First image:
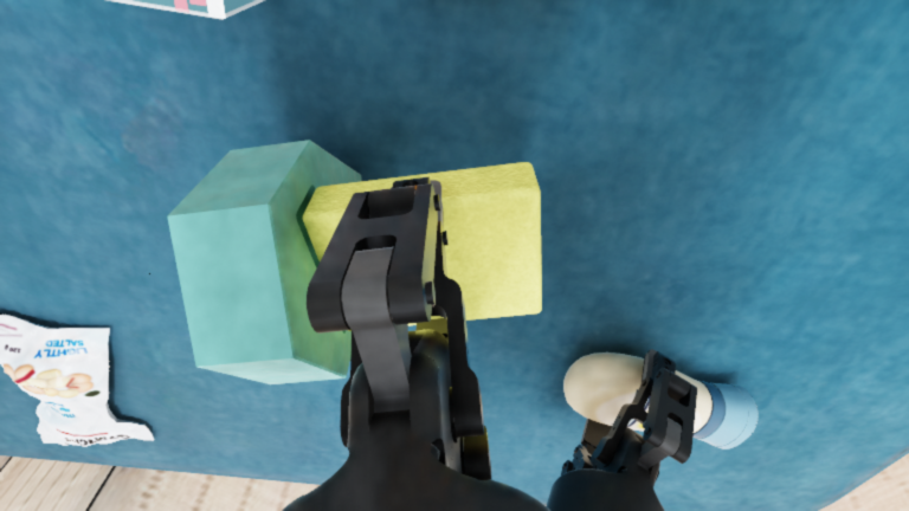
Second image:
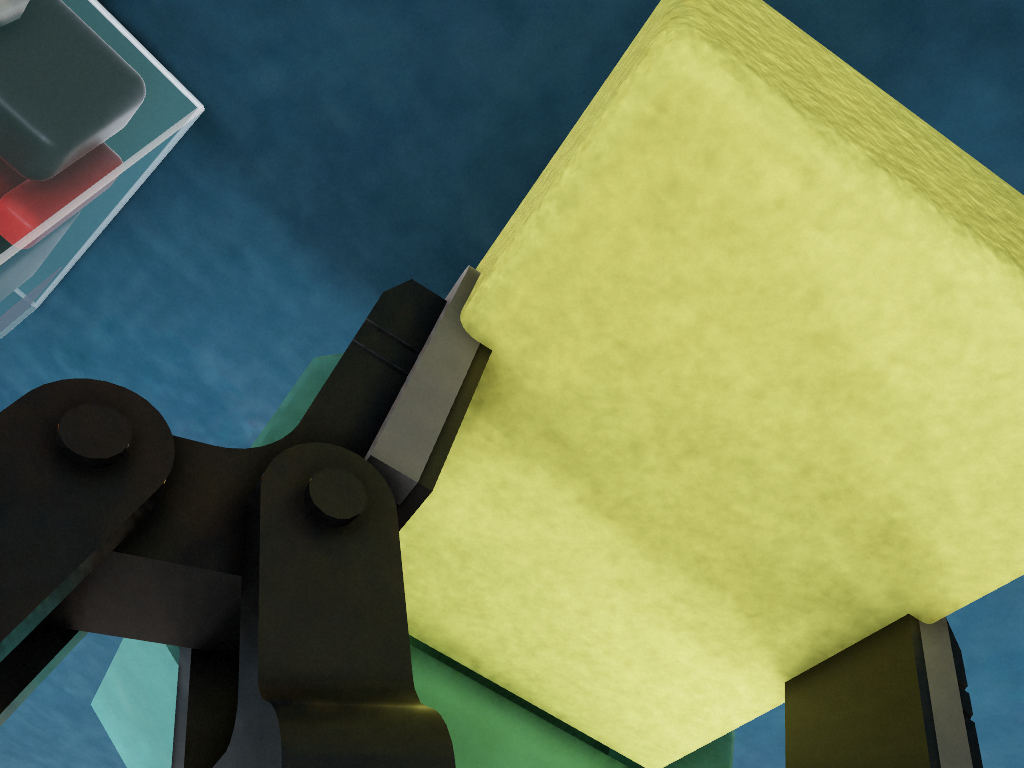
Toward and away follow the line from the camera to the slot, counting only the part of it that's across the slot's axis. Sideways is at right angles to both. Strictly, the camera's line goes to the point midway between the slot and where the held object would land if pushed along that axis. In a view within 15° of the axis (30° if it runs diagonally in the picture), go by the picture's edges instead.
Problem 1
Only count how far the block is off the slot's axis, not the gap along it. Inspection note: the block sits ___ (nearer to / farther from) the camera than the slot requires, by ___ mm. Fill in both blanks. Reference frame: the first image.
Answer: Nearer to, 2.3 mm
